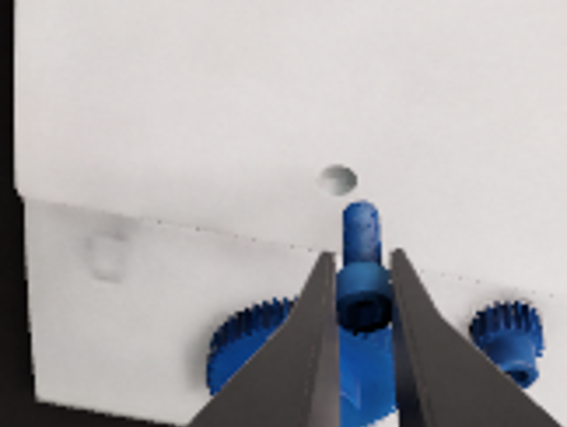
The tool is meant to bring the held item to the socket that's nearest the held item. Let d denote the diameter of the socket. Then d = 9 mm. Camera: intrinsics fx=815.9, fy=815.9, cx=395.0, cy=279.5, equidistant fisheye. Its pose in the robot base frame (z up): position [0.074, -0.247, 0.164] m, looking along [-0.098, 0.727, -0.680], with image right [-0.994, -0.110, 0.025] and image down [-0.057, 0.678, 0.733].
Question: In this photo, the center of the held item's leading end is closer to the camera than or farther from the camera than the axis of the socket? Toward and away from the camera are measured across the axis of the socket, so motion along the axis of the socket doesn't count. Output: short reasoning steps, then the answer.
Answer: Leading end at (360, 214), socket at (336, 181)
Gap along the axis ≈ 13.3 mm
Pushed straight in, it lands at (361, 175)
Its miss has a component of 6.7 px closer to the camera
Scale that way ≈ 3.38 px/mm
Offset = 6.7 / 3.38 = 2.0 mm
Final answer: closer
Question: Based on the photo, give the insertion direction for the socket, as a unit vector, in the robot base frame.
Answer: [0.00, 0.00, -1.00]
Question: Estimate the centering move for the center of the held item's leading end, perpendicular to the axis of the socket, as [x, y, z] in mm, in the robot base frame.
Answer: [5.3, 2.3, 0.0]
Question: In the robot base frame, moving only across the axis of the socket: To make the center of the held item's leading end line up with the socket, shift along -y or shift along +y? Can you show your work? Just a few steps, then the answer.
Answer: Move right ≈ -5.4 mm, along [-1.00, -0.05, 0.00]
Move farther from the camera ≈ 2.0 mm, along [-0.05, 1.00, 0.00]
y: -5.4 × -0.05 + 2.0 × 1.0 = 2.3 mm
Final answer: +y
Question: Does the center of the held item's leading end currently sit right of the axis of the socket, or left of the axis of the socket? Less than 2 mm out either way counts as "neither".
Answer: right
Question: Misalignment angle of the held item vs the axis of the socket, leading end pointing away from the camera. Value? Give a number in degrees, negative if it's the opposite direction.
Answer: 1
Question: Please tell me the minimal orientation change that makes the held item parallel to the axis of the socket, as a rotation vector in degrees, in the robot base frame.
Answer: [-1, 2, 0]
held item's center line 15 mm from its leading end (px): (362, 264)
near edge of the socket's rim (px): (337, 165)
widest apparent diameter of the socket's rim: 39 px
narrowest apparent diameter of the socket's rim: 30 px
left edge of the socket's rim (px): (317, 180)
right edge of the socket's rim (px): (356, 181)
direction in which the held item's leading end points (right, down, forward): [-0.05, -0.72, 0.69]
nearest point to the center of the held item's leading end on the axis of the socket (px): (335, 220)
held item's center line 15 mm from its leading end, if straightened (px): (360, 265)
